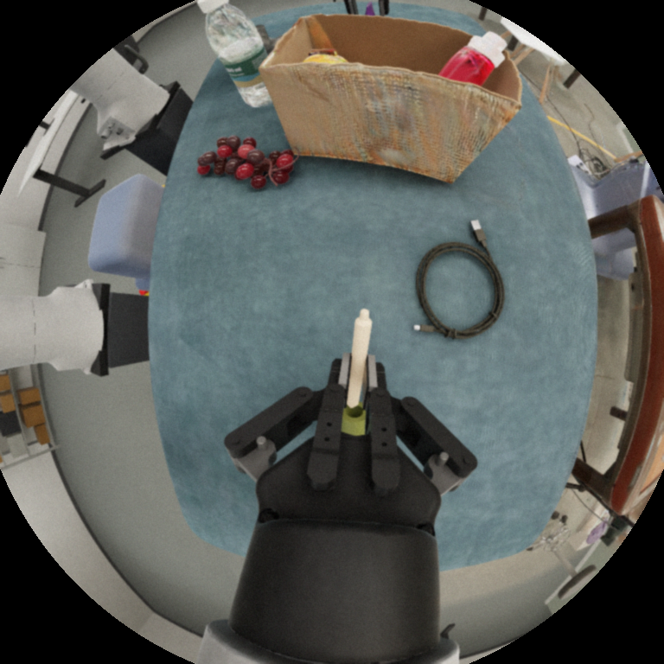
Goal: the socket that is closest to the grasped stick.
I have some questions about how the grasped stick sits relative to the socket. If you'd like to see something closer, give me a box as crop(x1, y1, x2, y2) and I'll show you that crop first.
crop(310, 350, 410, 450)
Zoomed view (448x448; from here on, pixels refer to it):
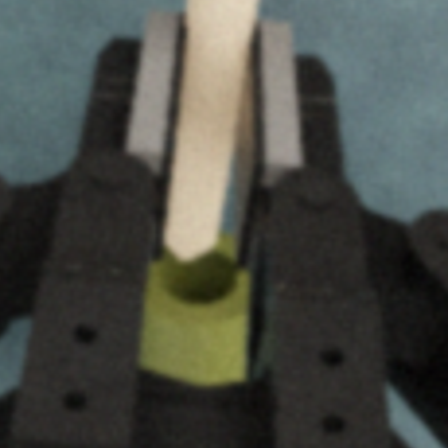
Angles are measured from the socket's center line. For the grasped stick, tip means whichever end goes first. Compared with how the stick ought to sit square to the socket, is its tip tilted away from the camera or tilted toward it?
Away from the camera
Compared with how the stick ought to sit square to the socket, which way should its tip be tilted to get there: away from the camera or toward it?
Toward it
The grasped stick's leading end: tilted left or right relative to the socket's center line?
left
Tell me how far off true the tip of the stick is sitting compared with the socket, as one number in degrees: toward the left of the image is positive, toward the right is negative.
4°
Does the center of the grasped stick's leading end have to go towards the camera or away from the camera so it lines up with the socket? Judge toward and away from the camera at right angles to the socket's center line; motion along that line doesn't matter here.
towards
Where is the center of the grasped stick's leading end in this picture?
(185, 254)
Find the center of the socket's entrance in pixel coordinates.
(199, 275)
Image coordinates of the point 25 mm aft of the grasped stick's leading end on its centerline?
(198, 173)
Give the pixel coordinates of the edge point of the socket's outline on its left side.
(159, 274)
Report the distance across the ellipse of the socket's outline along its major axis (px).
79
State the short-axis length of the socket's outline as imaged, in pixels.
57
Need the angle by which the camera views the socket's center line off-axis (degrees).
42
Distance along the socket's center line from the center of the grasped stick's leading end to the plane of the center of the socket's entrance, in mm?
2.1 mm
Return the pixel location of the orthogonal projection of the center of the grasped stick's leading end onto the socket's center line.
(199, 268)
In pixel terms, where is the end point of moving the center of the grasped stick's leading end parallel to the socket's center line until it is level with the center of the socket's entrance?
(185, 261)
